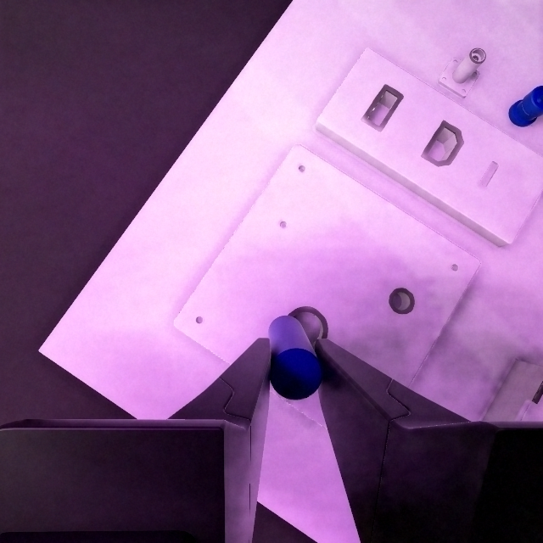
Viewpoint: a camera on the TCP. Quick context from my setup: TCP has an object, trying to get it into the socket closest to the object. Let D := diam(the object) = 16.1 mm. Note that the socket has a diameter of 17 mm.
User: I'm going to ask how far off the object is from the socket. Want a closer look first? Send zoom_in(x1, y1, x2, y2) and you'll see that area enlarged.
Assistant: zoom_in(210, 270, 350, 410)
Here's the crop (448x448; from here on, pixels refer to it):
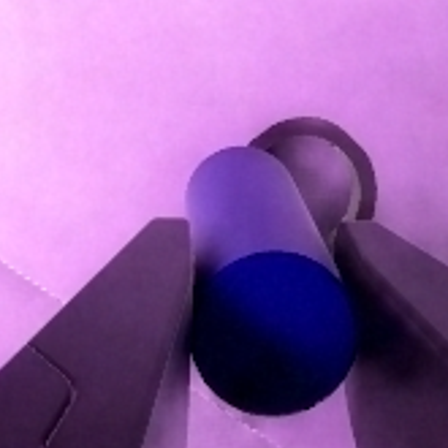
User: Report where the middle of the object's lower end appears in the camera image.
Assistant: [240, 200]
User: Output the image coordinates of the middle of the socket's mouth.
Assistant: [304, 192]
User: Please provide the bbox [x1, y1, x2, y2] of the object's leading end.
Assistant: [184, 145, 296, 255]
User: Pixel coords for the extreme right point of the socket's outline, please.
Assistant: [362, 192]
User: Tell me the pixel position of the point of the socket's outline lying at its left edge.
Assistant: [247, 193]
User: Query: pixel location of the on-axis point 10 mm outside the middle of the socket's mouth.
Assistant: [314, 199]
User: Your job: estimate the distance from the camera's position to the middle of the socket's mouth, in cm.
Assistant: 15.4 cm
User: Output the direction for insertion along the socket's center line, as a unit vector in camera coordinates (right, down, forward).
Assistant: [-0.03, 0.09, 1.00]
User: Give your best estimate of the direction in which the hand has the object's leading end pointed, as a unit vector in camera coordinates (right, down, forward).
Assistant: [-0.02, -0.06, 1.00]
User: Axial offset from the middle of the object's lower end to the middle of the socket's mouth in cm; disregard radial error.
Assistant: Hard to tell when looking along the axis: probably 0.00 to 1.30 cm. A look from the side would settle it.
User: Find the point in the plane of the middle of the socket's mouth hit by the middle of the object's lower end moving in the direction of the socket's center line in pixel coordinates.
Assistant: [237, 196]
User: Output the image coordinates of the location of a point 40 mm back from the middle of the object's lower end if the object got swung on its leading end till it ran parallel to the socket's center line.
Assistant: [268, 239]
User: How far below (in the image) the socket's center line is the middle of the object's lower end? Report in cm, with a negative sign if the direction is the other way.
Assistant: 0.05
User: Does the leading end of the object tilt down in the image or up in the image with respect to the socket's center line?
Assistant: Up
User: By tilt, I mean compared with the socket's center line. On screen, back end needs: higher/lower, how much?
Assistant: Higher, 9°
